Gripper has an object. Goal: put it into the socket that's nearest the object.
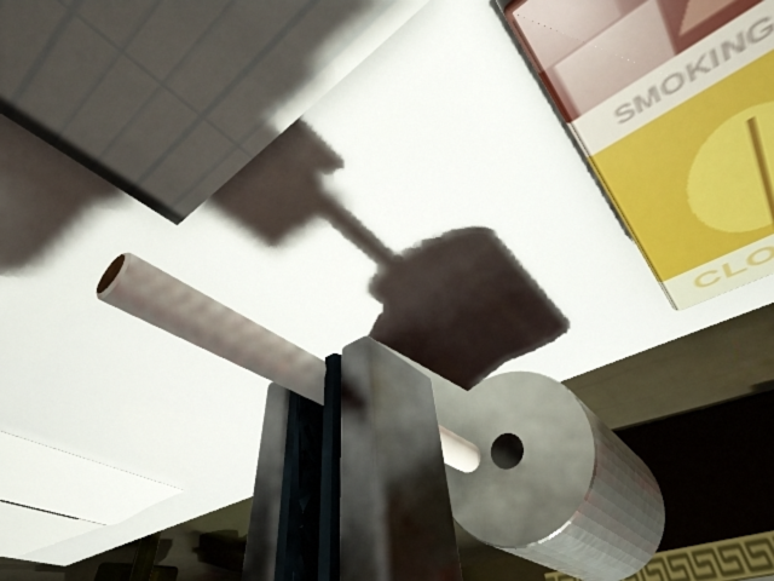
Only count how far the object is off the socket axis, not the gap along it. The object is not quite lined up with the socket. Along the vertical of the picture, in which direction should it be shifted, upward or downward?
Upward
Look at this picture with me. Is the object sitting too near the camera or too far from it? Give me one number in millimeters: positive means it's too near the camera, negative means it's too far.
-4.5 mm
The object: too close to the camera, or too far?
Too far
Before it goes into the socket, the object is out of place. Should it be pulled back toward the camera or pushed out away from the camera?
Pulled back
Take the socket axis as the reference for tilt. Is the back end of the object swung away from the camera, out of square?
No
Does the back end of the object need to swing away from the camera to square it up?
Yes
